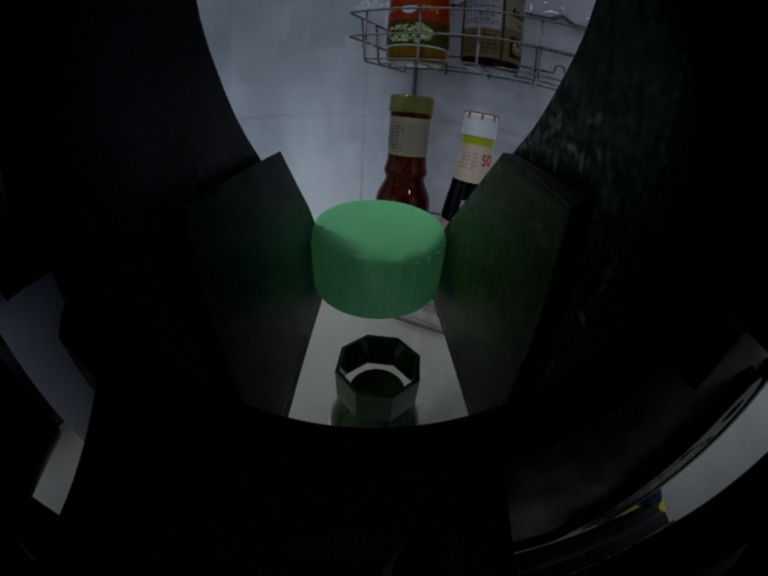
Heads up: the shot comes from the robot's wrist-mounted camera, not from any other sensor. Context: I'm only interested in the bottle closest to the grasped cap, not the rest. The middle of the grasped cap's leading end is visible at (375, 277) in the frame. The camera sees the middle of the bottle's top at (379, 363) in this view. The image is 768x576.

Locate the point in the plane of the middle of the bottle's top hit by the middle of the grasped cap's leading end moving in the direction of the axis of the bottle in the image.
(371, 355)
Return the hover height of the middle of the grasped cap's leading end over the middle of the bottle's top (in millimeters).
33.3 mm
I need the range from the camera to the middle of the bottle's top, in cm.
11.0 cm
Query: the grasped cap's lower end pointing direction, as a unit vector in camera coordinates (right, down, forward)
[-0.06, 0.79, 0.61]
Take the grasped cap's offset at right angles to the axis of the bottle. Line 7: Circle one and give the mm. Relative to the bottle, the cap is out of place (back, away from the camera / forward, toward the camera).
Back, away from the camera, 3.5 mm
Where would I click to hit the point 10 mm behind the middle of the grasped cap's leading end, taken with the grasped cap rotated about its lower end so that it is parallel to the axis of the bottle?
(377, 246)
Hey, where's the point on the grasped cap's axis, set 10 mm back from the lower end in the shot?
(377, 248)
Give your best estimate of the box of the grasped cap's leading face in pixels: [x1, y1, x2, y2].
[313, 246, 437, 320]
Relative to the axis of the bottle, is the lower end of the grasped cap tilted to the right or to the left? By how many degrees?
0°
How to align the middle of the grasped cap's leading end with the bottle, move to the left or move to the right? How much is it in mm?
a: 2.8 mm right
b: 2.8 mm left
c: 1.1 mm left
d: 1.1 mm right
a
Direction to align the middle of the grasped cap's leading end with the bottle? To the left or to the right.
Right
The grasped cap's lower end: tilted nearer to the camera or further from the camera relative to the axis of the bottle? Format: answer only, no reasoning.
Further
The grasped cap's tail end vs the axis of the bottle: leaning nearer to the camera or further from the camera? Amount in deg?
Nearer, 4°
